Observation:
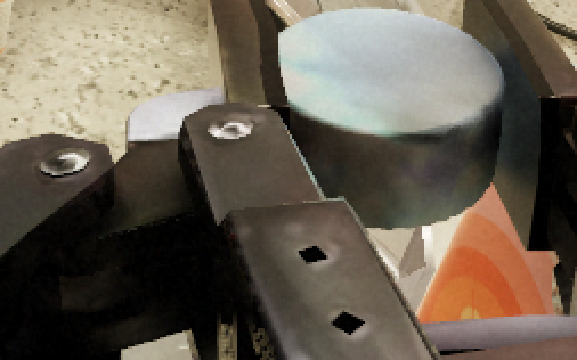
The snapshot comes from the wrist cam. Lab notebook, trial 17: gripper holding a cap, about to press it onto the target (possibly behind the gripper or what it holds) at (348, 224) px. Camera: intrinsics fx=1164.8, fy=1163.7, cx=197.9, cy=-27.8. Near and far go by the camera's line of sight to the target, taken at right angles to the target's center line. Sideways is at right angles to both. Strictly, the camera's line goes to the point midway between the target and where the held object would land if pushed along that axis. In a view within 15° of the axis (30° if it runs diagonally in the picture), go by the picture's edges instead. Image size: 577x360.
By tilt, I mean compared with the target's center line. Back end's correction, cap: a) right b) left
a
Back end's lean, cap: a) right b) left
b
